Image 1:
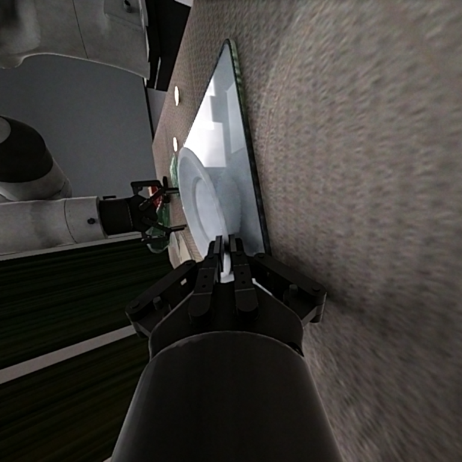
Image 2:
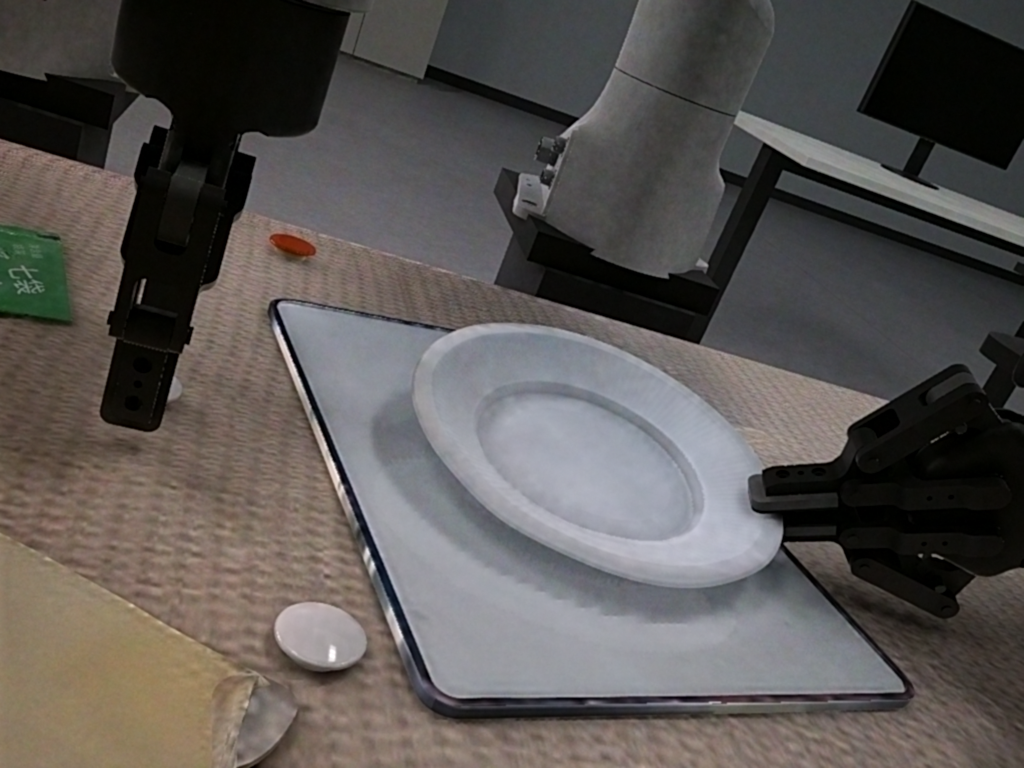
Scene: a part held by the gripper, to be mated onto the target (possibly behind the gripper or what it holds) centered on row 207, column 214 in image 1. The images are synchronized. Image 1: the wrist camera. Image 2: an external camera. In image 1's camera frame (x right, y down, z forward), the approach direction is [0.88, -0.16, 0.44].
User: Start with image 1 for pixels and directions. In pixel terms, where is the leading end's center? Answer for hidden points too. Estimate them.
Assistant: (208, 215)

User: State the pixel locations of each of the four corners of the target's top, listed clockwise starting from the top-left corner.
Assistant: (228, 36), (280, 332), (208, 285), (183, 148)

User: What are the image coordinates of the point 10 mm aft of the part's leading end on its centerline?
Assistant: (202, 217)

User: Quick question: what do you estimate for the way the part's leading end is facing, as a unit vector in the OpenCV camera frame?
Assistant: [0.87, -0.30, 0.39]

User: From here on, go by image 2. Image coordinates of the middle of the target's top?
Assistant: (552, 472)

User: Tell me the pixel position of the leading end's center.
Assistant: (586, 463)

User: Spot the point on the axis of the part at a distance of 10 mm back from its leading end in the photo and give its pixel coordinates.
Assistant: (595, 447)

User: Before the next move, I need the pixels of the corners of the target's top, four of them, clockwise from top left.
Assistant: (272, 299), (608, 361), (917, 695), (435, 703)

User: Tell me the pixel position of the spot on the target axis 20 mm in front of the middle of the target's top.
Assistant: (568, 437)

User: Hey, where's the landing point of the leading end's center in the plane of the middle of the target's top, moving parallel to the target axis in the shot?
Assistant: (575, 488)

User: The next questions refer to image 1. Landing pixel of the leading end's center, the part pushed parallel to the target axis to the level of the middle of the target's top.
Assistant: (217, 214)

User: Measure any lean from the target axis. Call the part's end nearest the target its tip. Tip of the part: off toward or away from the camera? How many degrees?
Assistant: Toward, 1.8°

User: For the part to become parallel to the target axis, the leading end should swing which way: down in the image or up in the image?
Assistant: down

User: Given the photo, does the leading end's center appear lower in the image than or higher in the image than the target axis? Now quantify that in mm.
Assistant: 11.7 mm lower

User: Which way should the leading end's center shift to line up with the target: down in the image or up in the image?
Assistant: up

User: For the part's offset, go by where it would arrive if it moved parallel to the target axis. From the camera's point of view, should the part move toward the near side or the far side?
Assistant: Toward the far side.

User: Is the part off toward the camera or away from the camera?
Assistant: toward the camera

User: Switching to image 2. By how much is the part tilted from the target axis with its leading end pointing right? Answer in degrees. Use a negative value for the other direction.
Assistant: -2.5

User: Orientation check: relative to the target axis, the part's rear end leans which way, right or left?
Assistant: right
